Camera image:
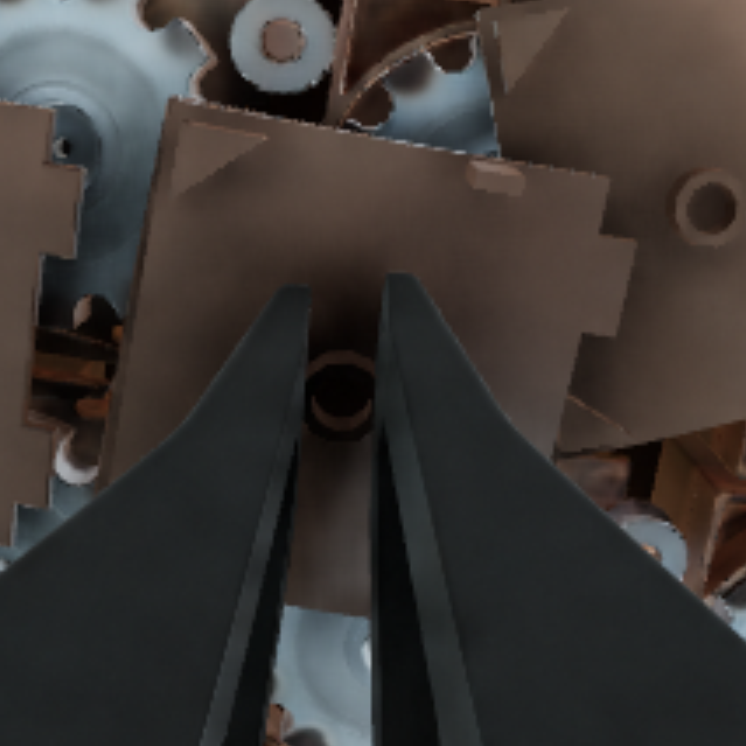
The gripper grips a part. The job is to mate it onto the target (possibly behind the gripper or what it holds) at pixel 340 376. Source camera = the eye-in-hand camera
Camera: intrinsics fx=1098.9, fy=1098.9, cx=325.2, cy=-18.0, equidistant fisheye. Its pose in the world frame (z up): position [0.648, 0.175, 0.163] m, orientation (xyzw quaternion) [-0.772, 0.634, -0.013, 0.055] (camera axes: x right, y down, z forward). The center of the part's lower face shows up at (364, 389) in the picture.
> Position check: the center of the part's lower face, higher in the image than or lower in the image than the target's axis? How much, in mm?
0 mm
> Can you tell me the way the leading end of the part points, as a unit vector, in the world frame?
[0.06, 0.04, -1.00]
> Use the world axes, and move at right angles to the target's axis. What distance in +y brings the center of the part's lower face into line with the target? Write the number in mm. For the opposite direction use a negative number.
3
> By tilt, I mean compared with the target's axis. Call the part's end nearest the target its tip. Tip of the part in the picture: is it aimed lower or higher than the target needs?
higher
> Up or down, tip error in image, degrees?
Up 4°
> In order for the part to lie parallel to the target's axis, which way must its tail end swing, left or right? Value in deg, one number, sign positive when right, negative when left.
-2
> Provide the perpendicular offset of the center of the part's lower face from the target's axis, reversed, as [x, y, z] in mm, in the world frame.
[-0.5, 2.9, 0.0]
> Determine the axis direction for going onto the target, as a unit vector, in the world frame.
[0.00, 0.00, -1.00]
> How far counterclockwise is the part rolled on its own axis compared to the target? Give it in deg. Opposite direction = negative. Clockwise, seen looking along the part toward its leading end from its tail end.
1
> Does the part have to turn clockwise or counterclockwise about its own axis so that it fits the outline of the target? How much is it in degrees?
Clockwise, 1 degree
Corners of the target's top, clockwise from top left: (165, 91), (613, 179), (505, 625), (82, 540)
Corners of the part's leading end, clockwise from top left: (175, 98), (644, 182), (532, 630), (100, 559)
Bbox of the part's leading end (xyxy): [100, 98, 644, 630]
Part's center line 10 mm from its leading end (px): (365, 420)
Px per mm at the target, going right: 8.6
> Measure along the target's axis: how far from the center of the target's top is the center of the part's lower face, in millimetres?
Hard to tell from nearly end-on: roughly 0 to 9 mm. A side view would help.
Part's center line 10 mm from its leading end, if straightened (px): (362, 414)
